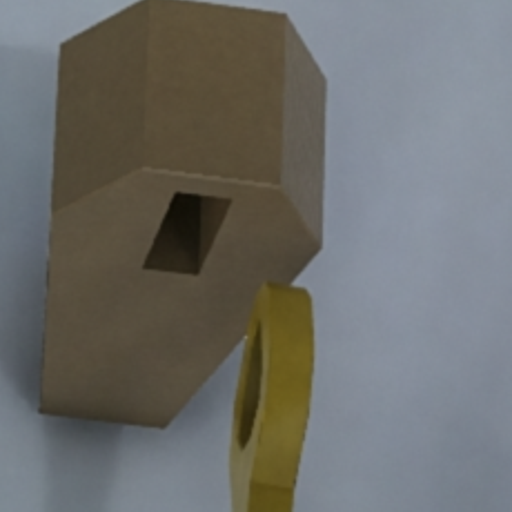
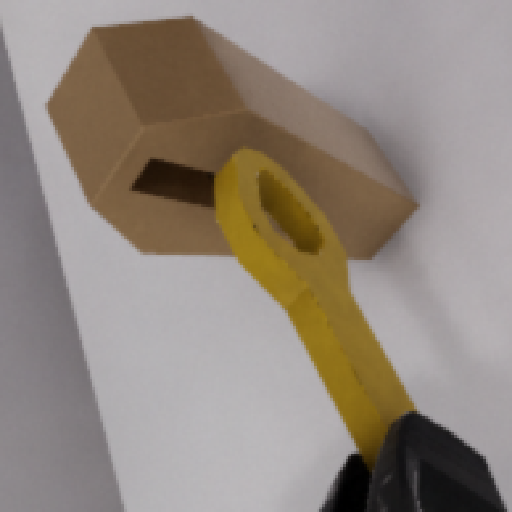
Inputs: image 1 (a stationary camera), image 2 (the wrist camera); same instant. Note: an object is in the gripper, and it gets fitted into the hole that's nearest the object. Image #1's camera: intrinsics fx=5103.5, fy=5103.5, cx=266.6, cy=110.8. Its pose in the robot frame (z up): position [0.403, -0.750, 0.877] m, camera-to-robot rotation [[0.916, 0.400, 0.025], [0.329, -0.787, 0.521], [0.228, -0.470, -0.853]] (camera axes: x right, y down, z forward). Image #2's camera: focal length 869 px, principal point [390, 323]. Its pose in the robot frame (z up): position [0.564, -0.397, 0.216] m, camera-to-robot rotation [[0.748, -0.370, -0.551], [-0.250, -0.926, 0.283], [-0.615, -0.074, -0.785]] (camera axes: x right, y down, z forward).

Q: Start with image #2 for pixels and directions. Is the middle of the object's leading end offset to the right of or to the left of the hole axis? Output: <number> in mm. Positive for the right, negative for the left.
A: 13.3

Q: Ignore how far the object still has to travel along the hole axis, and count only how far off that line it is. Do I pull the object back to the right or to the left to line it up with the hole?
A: left

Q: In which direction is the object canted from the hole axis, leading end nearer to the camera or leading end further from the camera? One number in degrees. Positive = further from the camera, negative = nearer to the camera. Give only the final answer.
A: -3

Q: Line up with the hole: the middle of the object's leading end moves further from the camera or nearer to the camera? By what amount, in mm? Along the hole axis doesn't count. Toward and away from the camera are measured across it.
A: Further, 11.3 mm

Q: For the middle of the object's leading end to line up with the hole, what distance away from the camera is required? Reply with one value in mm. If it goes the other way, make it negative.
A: 11.3
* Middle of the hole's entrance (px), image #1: [186, 234]
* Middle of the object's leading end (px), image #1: [281, 291]
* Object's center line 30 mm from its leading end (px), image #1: [268, 444]
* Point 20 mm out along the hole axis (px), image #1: [182, 333]
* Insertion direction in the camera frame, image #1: [0.03, -0.87, 0.49]
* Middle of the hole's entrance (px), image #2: [192, 186]
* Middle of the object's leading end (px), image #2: [242, 161]
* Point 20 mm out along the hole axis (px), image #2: [223, 245]
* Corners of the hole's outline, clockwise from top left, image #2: [151, 157], [250, 182], [228, 211], [128, 190]
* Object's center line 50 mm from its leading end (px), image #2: [337, 335]
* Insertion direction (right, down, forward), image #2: [-0.47, -0.76, 0.44]
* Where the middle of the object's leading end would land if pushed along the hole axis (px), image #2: [226, 132]
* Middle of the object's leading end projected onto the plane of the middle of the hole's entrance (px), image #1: [283, 242]
